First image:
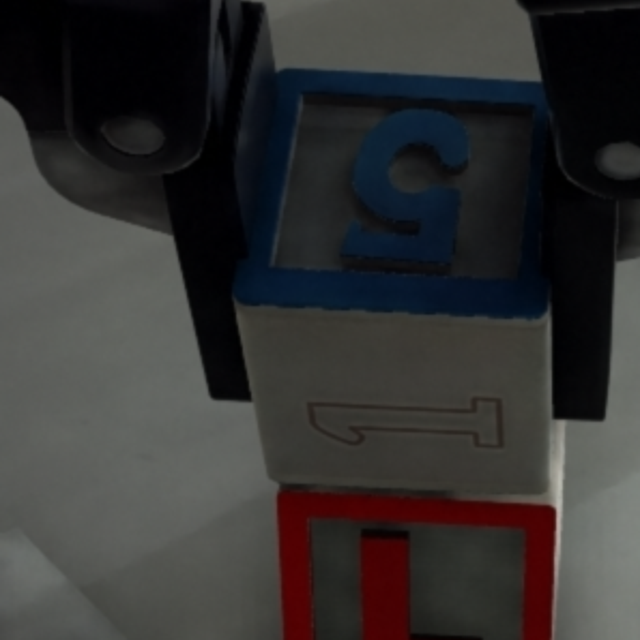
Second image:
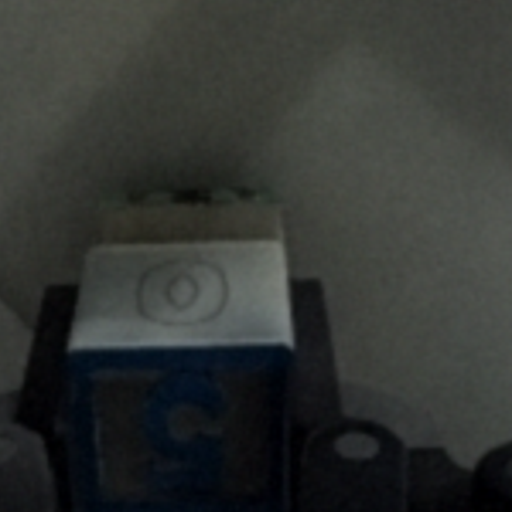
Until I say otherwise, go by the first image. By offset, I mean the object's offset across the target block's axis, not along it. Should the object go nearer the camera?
No
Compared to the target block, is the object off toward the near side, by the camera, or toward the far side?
Toward the near side, 3.3 mm.
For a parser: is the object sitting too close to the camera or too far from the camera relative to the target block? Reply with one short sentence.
It is too close to the camera.
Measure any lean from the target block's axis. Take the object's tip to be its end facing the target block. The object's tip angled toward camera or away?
away
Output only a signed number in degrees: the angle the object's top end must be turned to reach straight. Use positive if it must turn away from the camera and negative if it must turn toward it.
21
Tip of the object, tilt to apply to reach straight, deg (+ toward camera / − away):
21°
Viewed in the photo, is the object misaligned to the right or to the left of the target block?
Left
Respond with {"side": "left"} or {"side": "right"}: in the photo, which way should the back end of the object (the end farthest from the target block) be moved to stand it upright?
{"side": "right"}
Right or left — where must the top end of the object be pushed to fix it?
It must be pushed to the right.
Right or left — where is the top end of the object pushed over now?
It is pushed over to the left.
